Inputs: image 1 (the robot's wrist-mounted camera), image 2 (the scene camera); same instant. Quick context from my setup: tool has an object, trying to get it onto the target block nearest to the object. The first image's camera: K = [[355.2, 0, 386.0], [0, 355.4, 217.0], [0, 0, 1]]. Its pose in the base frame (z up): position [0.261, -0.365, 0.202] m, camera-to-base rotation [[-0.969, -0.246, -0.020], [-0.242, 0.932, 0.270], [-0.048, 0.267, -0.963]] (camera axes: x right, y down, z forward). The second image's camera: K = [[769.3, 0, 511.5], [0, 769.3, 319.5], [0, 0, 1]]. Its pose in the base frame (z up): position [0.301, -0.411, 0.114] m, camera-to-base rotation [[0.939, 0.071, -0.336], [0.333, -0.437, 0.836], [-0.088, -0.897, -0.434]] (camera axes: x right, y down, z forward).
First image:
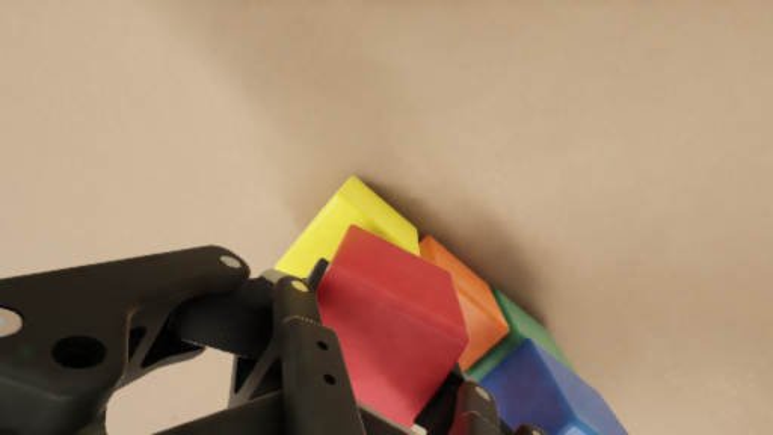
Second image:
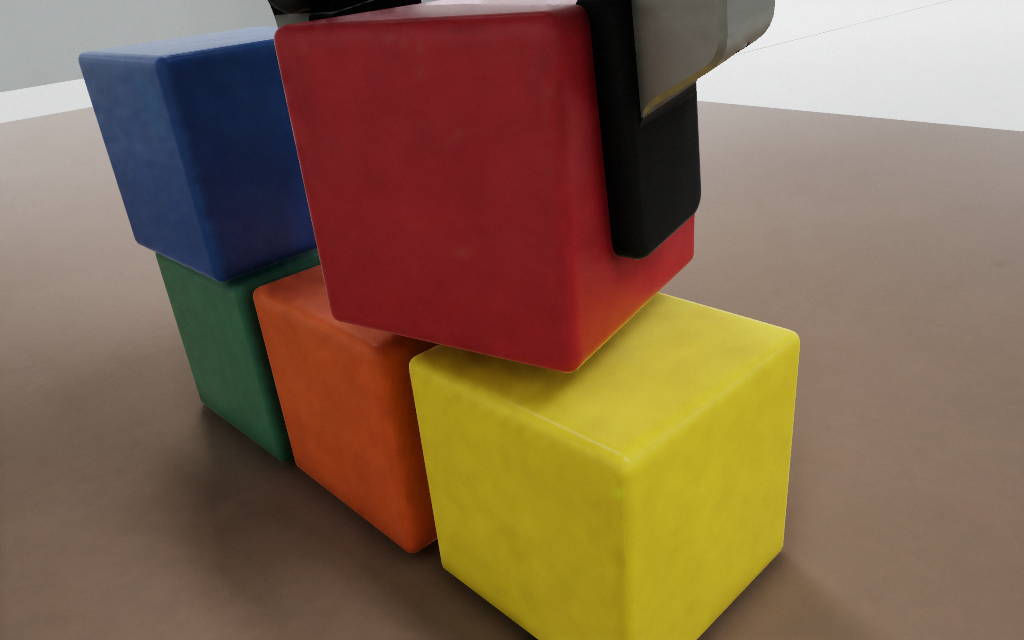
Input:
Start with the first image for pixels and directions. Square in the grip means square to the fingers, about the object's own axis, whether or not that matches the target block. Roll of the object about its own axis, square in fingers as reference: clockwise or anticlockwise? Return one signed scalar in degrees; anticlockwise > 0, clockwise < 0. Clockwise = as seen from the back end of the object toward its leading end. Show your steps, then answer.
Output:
Across its leading end, its midline runs from (327, 268) to (425, 315)
Square in the fingers, that would run from (329, 264) to (422, 319)
So it's rolled about 6° anticlockwise
Answer: 6
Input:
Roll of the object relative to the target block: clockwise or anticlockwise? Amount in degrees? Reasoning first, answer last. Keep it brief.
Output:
Across its leading end, its midline runs from (327, 268) to (425, 315)
Matched to the target block, that would run from (334, 258) to (417, 324)
So it's rolled about 14° anticlockwise
Answer: anticlockwise, 14 degrees
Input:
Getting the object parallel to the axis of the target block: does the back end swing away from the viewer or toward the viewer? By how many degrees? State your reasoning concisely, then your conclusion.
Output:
If it were straight, the object would be seen about 28° from end-on
It's seen about 28° from end-on
Its back end leans 28 - 28 = 0°
Answer: 0 degrees
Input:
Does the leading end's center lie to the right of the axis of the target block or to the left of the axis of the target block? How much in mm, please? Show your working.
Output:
Leading end at (376, 292), target block at (346, 265)
Gap along the axis ≈ 6.2 mm
Pushed straight on, it lands at (377, 286)
Its miss has a component of 36.0 px to the right
Scale that way ≈ 2.15 px/mm
Offset = 36.0 / 2.15 = 16.7 mm
Answer: right, 16.7 mm
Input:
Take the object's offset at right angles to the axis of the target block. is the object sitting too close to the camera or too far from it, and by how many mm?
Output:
too far from the camera, 5.9 mm
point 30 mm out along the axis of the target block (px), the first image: (333, 297)
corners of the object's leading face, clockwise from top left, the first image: (351, 221), (452, 271), (399, 356), (305, 311)
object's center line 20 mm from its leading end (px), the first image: (373, 316)
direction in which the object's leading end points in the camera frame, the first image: [0.05, -0.27, 0.96]
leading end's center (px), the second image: (519, 291)
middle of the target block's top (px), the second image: (601, 343)
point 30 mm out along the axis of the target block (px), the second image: (593, 175)
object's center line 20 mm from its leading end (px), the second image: (510, 186)
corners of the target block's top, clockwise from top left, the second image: (403, 357), (587, 268), (804, 329), (623, 465)
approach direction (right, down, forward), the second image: [0.09, 0.90, 0.43]
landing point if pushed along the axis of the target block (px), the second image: (522, 321)
